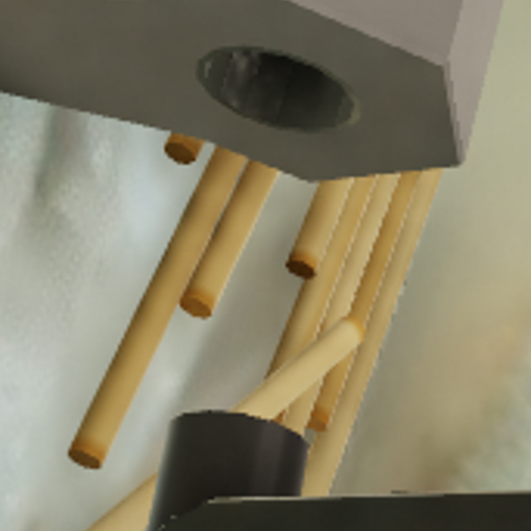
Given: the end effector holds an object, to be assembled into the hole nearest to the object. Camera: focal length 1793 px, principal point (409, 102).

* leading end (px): (238, 439)
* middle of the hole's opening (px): (278, 91)
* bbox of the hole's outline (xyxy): [205, 50, 353, 129]
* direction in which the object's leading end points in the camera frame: [0.12, -0.84, 0.52]
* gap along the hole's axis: 28.4 mm
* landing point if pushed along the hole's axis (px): (334, 102)
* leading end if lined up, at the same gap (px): (177, 425)
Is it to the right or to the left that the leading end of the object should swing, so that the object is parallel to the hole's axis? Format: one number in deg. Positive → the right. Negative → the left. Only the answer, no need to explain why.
5.1
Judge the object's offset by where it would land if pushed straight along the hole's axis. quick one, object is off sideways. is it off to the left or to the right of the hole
to the right
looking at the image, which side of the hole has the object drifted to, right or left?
right
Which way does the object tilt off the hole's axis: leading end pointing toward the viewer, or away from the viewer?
away
